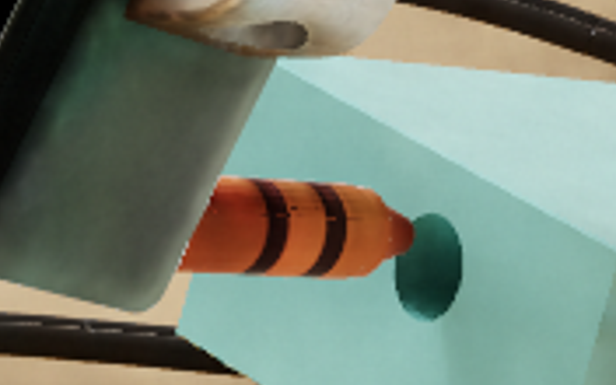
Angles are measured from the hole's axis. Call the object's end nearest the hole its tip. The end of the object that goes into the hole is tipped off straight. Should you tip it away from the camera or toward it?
toward
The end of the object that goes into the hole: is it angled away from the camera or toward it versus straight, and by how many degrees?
Away from the camera, 3°
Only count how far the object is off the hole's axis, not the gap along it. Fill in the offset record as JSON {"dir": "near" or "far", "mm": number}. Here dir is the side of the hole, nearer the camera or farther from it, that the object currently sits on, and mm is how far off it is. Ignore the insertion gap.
{"dir": "far", "mm": 1.1}
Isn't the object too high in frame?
Yes
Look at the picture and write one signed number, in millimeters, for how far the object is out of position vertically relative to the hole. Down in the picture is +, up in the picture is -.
-2.6 mm
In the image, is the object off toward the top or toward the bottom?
Top
